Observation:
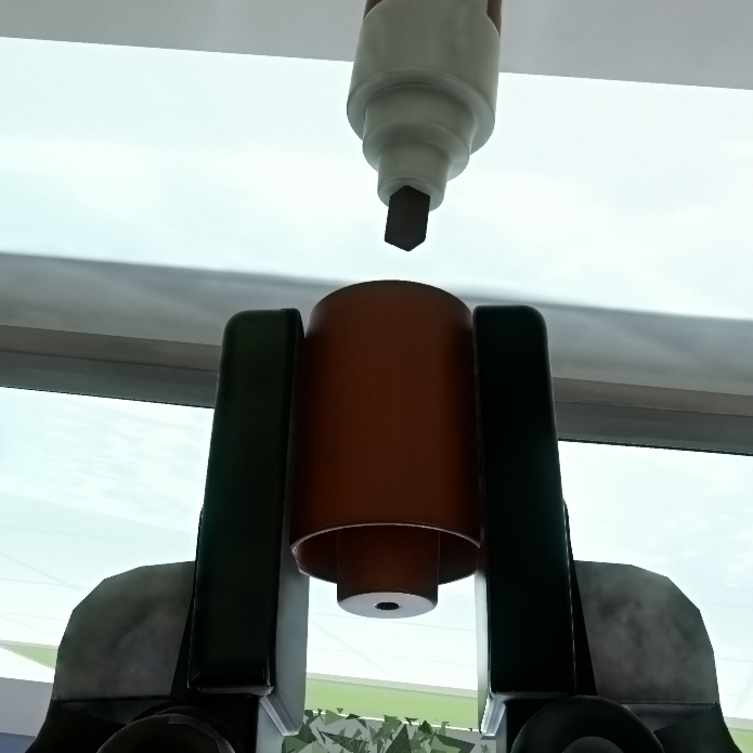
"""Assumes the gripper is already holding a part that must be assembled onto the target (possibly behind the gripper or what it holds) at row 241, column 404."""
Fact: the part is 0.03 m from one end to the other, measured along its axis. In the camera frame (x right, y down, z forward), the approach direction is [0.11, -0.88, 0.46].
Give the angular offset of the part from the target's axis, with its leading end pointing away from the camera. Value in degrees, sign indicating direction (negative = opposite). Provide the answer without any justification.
5.4
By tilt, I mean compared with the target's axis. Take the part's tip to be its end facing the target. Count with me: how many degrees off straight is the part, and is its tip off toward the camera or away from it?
5.4 degrees, away from the camera.
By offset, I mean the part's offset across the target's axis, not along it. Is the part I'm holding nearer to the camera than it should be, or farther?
It's farther than it should be.
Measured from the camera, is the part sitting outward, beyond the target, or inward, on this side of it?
Outward
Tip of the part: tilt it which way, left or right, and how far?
5.5° to the right
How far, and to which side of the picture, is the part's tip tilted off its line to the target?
5.5° to the left
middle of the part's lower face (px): (391, 325)
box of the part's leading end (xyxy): [306, 277, 475, 367]
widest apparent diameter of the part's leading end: 169 px
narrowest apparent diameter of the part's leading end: 89 px
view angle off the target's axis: 58.5 deg
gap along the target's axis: 0.010 m
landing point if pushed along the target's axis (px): (401, 248)
